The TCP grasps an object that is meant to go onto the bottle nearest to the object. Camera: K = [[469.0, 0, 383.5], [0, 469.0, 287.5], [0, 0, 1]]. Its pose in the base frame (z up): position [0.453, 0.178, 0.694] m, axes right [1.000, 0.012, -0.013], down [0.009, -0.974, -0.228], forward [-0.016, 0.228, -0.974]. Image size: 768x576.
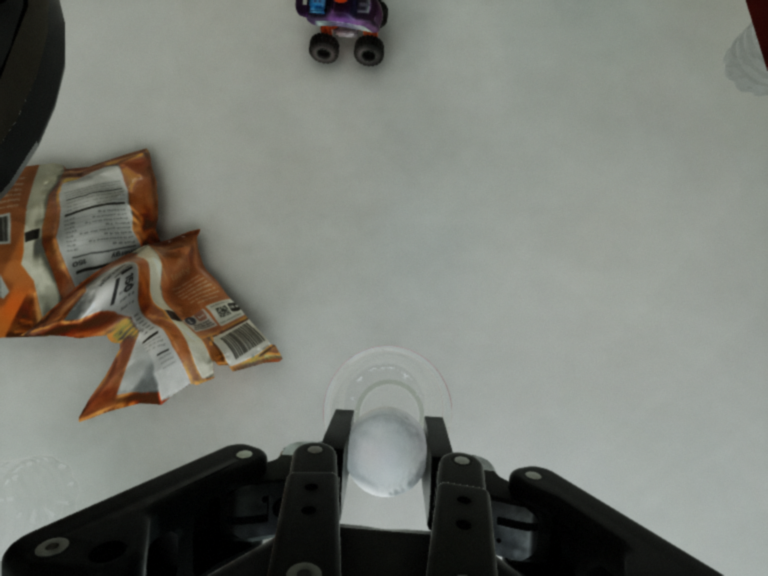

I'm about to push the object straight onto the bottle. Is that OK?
Not yet. Tilt the object's tail end 12.8° toward the top of the picture, pivoting on its leading end. Move the object 0.0010 m right and 0.0100 m toward the top of the picture. Then slide it straight on.

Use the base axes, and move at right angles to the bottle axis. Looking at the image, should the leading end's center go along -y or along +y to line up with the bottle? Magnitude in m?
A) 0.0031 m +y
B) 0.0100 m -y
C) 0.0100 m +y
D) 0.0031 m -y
C

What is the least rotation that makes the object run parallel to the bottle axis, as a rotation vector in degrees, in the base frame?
[-13, 1, 0]

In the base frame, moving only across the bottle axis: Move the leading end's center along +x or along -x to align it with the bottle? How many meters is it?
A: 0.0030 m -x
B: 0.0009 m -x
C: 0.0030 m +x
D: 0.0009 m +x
D
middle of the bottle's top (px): (389, 415)
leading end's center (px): (386, 445)
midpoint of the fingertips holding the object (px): (386, 437)
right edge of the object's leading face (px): (426, 446)
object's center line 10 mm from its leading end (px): (386, 455)
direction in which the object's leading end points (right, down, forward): [0.03, 0.01, 1.00]
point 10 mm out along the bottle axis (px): (389, 416)

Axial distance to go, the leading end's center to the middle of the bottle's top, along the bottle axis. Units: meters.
Unclear when looking along the axis: probably 0.0030 to 0.0230 m. A look from the side would help.
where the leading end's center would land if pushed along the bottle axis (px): (386, 443)
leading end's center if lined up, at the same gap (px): (389, 416)
